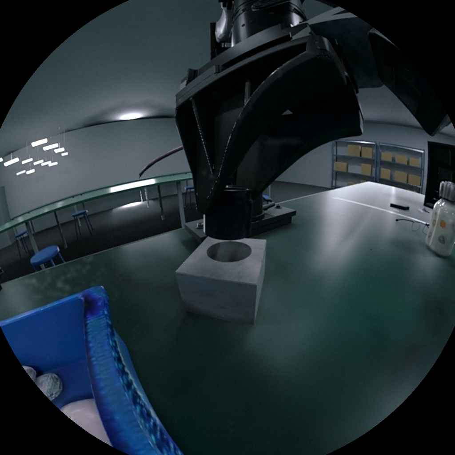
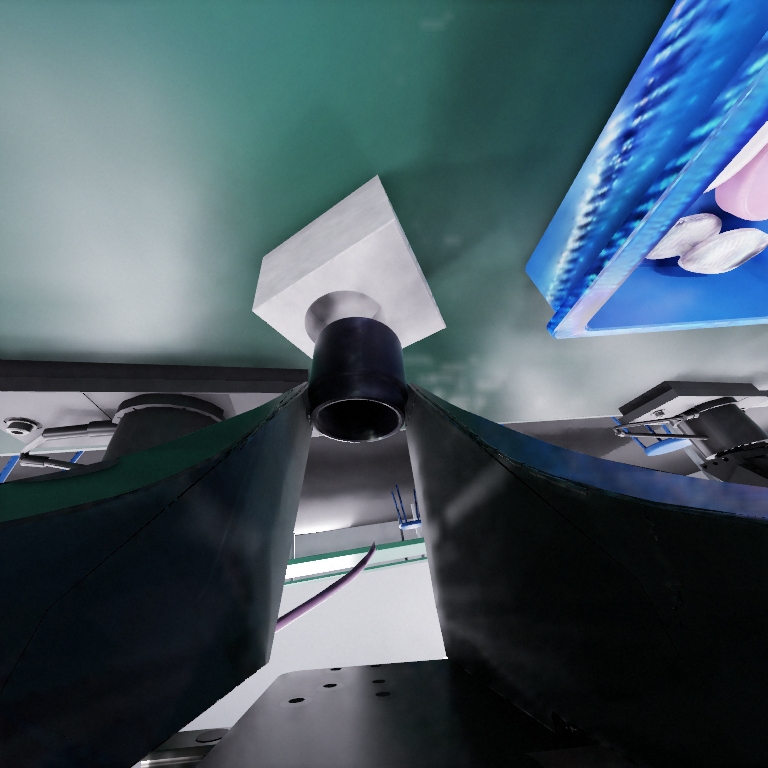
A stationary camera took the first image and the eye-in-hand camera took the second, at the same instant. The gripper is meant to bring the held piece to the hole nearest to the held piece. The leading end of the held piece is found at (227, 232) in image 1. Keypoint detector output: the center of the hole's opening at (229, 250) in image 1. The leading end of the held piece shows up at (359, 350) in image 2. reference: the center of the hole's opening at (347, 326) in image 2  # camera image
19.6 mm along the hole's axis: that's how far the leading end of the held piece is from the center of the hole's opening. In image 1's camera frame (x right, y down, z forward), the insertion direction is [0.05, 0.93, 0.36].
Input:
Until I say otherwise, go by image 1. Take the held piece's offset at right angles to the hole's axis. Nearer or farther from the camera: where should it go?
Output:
farther
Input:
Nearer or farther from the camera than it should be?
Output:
nearer
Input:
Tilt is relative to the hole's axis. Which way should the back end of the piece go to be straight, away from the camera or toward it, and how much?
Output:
Toward the camera, 3.5 degrees.
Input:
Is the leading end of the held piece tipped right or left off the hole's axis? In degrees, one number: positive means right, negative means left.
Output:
-4.5
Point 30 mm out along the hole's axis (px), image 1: (227, 218)
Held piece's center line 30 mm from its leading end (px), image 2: (359, 409)
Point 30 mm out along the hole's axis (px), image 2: (352, 374)
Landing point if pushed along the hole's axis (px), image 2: (355, 320)
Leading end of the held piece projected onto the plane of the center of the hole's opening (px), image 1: (228, 253)
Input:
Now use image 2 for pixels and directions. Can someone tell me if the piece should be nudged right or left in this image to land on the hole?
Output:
It should be nudged left.
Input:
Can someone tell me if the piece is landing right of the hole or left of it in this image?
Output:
It's landing right of it.
